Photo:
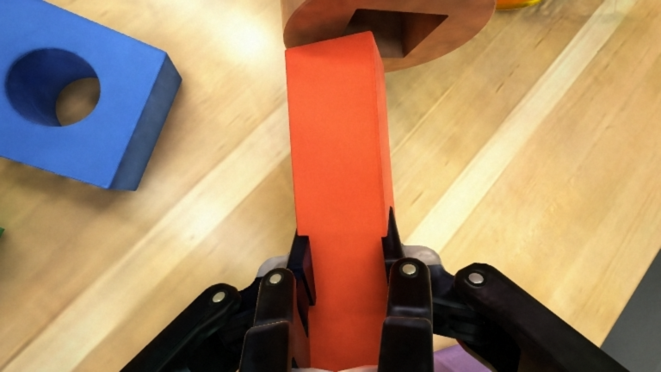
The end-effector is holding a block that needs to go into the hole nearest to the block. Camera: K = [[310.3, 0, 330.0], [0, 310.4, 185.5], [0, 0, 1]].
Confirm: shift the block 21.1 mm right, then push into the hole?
No. Roll the block 31 degrees clockwise, as seen from its rear end. Then make that move, and push it straight in.
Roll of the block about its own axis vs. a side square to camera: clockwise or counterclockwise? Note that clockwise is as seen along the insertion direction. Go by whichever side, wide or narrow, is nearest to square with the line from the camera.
Counterclockwise
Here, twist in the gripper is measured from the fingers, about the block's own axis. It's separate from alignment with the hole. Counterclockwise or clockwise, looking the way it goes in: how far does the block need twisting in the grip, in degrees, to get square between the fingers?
clockwise, 8 degrees
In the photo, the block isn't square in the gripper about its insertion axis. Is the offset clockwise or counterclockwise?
Counterclockwise
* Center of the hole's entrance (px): (384, 37)
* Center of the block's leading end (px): (338, 57)
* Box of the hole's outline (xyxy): [329, 8, 450, 58]
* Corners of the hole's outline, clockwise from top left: (356, 8), (450, 15), (403, 58), (329, 56)
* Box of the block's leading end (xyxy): [283, 28, 383, 78]
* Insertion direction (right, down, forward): [-0.08, -1.00, 0.02]
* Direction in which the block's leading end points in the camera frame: [-0.08, -1.00, 0.02]
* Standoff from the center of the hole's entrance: 5.8 mm
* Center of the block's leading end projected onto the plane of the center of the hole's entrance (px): (337, 45)
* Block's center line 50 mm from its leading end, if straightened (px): (347, 167)
